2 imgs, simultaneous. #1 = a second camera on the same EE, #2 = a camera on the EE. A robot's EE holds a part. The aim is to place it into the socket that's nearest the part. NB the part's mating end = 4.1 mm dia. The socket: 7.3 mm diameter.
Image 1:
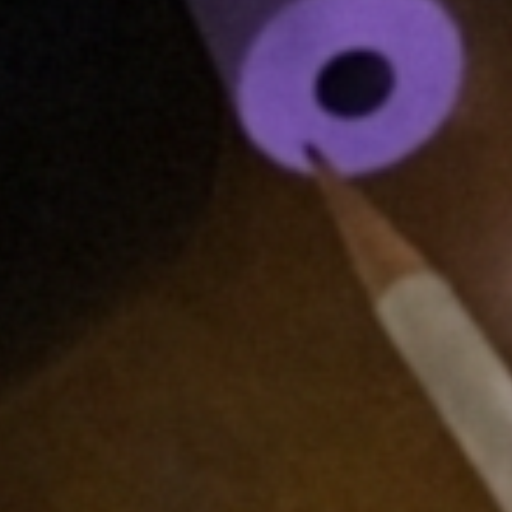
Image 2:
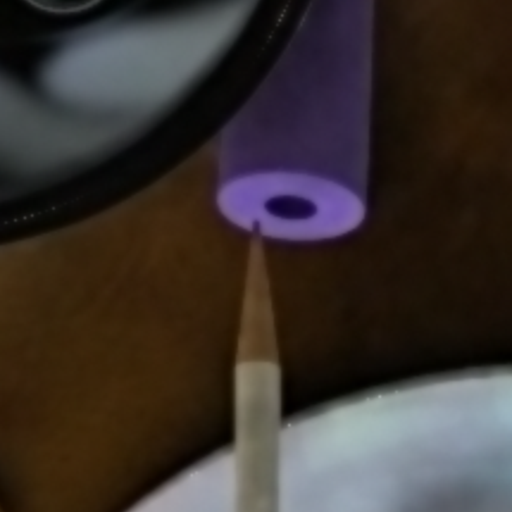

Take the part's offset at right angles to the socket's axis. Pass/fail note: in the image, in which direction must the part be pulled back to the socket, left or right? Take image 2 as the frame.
Right
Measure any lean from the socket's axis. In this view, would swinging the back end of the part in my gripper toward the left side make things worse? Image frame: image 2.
No
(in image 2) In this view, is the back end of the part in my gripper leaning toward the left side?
No
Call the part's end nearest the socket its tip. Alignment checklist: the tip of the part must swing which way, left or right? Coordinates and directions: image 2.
right
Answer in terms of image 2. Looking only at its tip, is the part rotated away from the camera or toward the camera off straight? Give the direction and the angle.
Toward the camera, 3.2°
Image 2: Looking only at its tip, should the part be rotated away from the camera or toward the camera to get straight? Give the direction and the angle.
Away from the camera, 3.2°
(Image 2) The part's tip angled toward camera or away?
toward
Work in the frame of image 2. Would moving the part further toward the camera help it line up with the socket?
No
